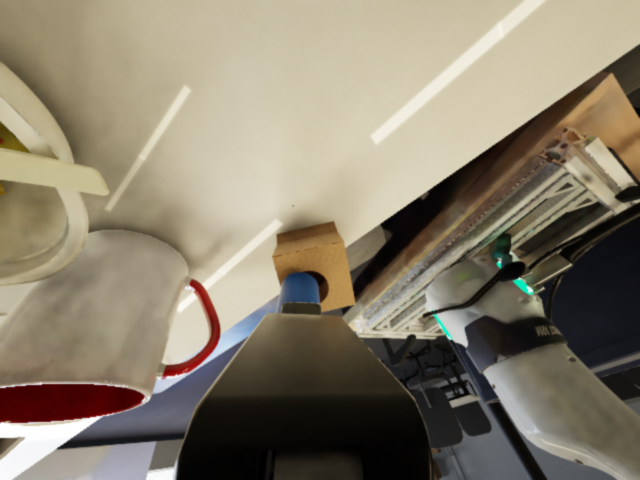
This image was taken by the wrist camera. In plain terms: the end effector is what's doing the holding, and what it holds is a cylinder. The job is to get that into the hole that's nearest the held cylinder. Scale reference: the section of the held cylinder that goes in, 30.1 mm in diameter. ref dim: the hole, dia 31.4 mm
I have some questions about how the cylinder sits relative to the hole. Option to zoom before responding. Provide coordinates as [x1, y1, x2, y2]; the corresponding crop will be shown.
[240, 220, 360, 340]
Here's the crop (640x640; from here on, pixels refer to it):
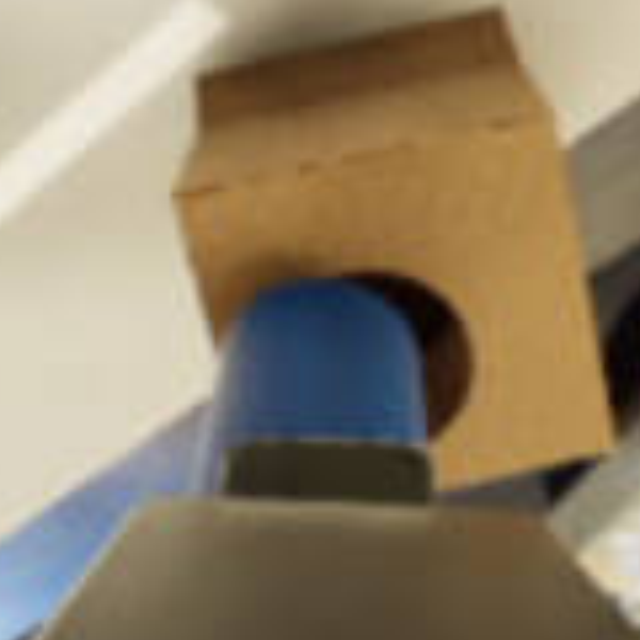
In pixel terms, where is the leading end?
[319, 367]
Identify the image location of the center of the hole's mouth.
[371, 367]
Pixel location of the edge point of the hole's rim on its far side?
[371, 460]
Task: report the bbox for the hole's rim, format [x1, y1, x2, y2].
[267, 271, 474, 459]
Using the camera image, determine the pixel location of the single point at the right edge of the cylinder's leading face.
[419, 365]
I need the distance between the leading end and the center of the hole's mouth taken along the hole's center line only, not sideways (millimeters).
1.1 mm
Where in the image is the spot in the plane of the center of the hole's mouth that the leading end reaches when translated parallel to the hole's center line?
[319, 364]
